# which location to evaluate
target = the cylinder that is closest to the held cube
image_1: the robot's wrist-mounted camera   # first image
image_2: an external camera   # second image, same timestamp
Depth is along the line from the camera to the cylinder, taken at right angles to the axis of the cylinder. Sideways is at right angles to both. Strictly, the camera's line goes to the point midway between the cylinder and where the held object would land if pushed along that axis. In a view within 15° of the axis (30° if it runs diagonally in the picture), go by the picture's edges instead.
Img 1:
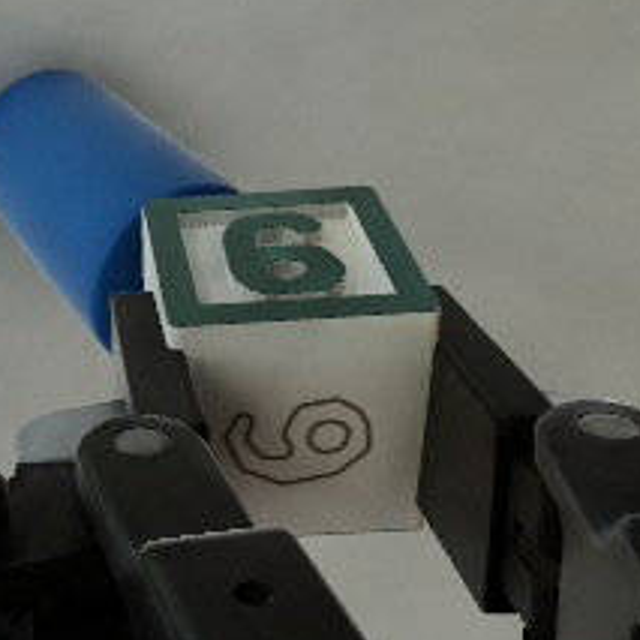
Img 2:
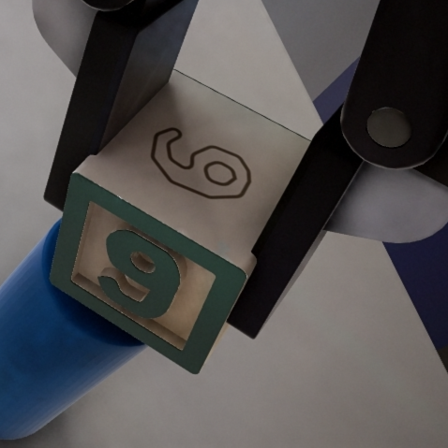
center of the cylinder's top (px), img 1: (190,286)
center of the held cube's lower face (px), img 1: (254,292)
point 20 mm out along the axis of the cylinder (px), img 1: (259,354)
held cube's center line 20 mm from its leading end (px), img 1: (284,380)
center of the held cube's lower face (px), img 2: (163,270)
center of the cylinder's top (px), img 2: (116,270)
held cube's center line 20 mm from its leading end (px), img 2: (189,201)
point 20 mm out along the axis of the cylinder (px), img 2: (170,220)
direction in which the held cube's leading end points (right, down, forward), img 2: [-0.10, 0.64, 0.76]
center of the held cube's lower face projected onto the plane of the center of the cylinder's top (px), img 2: (143,287)
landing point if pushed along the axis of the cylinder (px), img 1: (228,269)
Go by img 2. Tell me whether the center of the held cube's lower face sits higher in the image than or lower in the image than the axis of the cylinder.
lower
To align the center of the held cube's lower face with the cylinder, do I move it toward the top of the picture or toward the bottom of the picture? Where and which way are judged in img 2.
up
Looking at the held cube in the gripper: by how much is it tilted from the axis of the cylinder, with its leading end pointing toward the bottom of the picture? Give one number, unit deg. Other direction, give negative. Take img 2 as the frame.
16.5
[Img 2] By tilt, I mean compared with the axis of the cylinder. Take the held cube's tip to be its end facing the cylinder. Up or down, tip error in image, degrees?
Down 16.5°
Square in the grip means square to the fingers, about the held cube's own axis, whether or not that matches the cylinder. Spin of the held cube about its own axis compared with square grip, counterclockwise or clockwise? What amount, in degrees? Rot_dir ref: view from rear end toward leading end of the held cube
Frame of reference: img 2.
1.7° counterclockwise
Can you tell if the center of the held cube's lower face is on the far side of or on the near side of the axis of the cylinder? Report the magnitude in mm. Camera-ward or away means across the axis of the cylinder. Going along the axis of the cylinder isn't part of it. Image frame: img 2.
2.1 mm to the far side
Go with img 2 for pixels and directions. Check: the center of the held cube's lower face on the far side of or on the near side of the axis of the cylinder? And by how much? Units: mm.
2.1 mm to the far side
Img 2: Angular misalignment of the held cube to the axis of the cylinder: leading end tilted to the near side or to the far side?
far side
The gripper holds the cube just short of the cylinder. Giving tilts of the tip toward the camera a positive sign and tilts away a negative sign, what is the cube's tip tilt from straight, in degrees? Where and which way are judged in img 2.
-6.1°
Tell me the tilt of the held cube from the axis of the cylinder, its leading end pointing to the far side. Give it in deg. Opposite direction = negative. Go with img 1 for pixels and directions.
8.3
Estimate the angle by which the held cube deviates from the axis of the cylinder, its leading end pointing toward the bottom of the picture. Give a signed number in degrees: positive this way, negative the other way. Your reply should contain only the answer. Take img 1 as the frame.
-15.5
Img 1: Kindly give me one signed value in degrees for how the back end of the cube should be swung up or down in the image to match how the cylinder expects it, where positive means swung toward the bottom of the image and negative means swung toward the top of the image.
-15.5°
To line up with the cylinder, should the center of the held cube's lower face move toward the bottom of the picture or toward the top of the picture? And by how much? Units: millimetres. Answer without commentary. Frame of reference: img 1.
5.4 mm down
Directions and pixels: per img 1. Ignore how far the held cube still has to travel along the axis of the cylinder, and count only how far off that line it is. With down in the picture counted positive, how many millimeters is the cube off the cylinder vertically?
-5.4 mm
